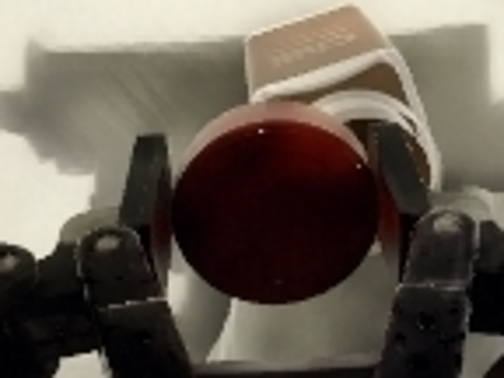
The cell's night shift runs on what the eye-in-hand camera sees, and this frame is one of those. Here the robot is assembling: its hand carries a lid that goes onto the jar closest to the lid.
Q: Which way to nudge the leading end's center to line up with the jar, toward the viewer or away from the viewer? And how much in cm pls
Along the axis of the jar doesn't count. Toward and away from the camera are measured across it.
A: 0.58 cm away
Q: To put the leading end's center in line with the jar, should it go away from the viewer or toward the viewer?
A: Away
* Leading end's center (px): (274, 191)
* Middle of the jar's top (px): (362, 184)
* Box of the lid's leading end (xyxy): [175, 99, 372, 275]
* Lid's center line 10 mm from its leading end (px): (275, 209)
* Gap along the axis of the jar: 0.43 cm
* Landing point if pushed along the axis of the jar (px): (273, 184)
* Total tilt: 1°
